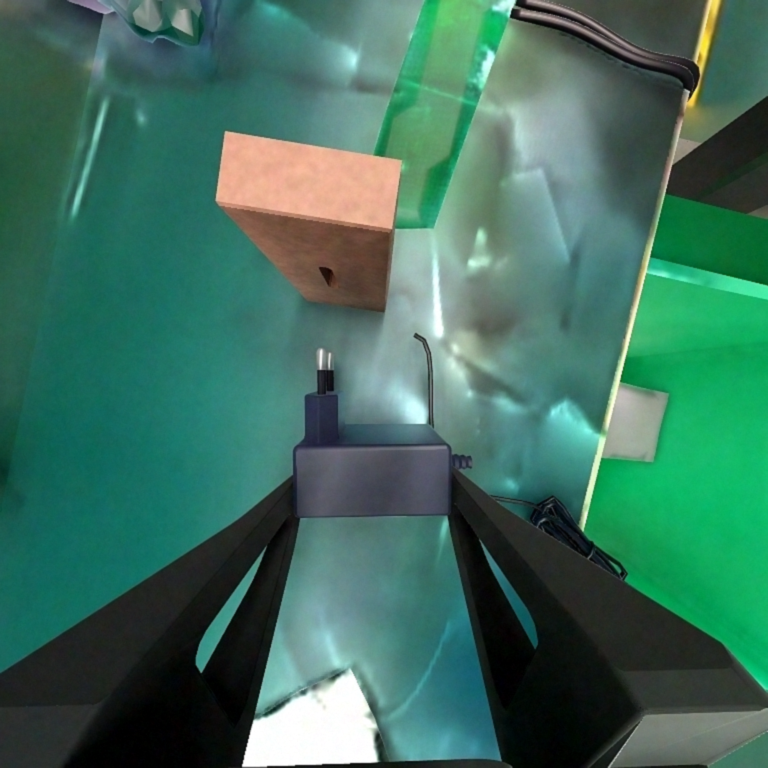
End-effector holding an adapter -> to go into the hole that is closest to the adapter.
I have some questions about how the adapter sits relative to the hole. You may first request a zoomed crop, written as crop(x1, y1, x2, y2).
crop(100, 210, 480, 590)
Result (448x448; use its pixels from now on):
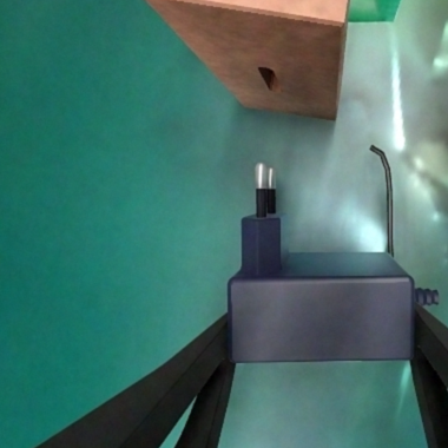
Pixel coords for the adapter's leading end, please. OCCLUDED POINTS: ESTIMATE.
[266, 164]
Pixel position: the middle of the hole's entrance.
[271, 81]
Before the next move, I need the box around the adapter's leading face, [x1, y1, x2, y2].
[255, 162, 275, 167]
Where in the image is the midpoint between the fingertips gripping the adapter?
[322, 319]
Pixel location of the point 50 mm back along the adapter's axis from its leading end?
[267, 296]
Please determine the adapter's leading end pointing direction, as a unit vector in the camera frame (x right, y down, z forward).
[0.00, -1.00, -0.04]
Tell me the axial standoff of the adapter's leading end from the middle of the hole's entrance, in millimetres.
30.3 mm
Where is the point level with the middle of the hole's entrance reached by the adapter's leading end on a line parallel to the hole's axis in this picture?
[277, 84]
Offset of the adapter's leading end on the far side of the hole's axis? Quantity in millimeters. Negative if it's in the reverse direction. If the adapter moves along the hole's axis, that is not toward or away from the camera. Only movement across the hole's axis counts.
+1.8
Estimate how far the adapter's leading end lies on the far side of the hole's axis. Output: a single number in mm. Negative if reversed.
+1.8
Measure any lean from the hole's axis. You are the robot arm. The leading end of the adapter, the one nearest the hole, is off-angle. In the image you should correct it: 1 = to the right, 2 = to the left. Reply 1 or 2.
1
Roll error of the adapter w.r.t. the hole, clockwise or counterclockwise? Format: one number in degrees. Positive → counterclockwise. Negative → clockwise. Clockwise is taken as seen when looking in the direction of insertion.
-0.4
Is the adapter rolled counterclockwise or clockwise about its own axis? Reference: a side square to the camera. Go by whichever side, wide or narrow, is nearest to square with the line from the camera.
Counterclockwise
